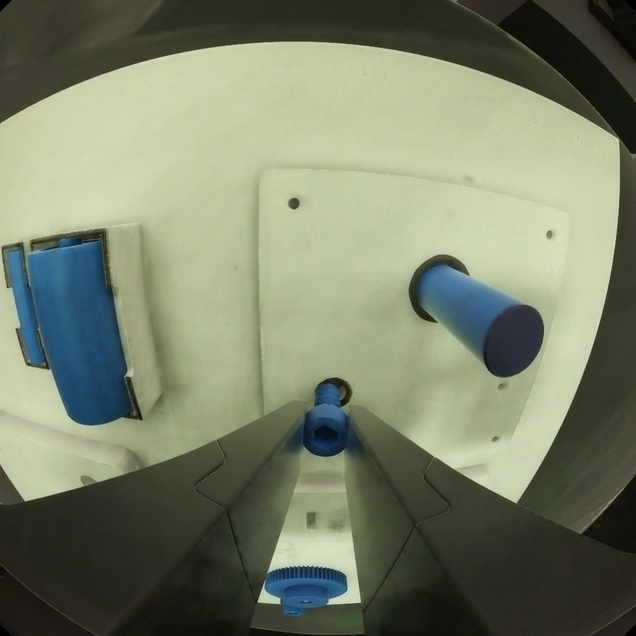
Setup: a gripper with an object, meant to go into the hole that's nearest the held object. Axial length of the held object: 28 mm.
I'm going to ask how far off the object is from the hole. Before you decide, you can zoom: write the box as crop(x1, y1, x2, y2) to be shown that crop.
crop(280, 340, 390, 450)
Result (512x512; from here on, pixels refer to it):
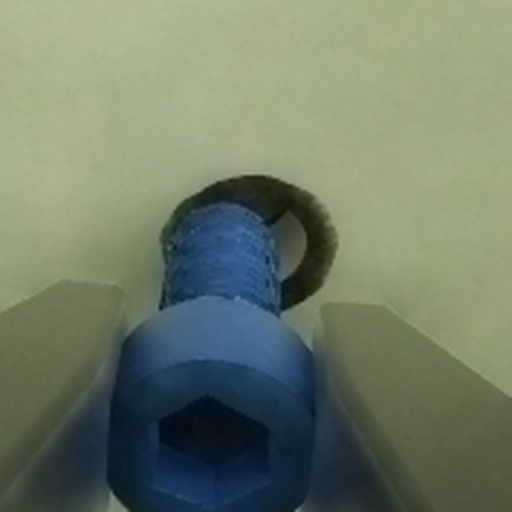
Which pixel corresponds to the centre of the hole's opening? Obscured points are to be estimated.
(248, 249)
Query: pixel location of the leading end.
(223, 253)
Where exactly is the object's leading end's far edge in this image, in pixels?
(228, 301)
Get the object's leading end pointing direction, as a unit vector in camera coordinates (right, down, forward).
[0.06, -0.17, 0.98]
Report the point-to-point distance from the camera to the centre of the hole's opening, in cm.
10.5 cm
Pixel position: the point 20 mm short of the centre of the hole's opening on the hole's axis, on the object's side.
(271, 425)
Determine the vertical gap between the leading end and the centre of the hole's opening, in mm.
1.6 mm
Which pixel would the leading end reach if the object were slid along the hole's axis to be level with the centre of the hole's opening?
(222, 241)
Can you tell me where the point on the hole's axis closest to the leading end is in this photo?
(250, 261)
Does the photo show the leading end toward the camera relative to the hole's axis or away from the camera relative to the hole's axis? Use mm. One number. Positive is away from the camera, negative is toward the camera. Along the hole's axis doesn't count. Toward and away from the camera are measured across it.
-1.0
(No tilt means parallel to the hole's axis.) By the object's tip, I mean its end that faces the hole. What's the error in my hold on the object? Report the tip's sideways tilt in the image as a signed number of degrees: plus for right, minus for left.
4°
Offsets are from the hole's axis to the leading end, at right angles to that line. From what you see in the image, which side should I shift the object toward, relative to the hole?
The right
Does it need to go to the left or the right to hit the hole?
right
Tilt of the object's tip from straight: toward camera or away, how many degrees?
Away, 10°
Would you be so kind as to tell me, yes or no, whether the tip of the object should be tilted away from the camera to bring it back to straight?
No
